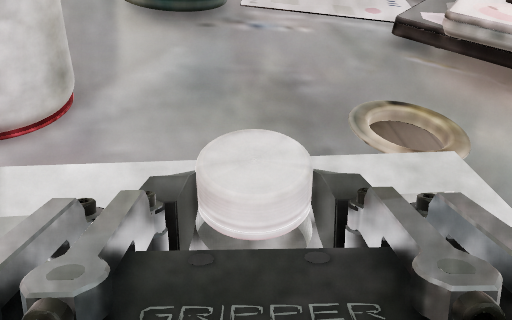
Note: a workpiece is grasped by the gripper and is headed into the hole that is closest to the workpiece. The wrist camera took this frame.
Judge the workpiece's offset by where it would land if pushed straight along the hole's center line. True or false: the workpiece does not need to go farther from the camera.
True
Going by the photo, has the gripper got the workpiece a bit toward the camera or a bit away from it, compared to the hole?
A bit away from the camera, 6 mm.
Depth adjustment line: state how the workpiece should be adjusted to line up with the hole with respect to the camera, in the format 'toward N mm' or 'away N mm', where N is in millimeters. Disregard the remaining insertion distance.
toward 6 mm
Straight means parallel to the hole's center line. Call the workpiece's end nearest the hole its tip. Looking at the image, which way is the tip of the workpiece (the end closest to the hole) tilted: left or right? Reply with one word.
right
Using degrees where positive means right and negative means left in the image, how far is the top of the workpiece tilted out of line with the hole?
-5°
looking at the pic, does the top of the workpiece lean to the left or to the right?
left
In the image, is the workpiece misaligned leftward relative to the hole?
Yes
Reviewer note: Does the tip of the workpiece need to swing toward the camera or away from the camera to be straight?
The tip needs to swing 4° toward the camera.
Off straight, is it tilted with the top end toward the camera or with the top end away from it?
Top toward
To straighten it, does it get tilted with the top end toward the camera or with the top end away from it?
Top away
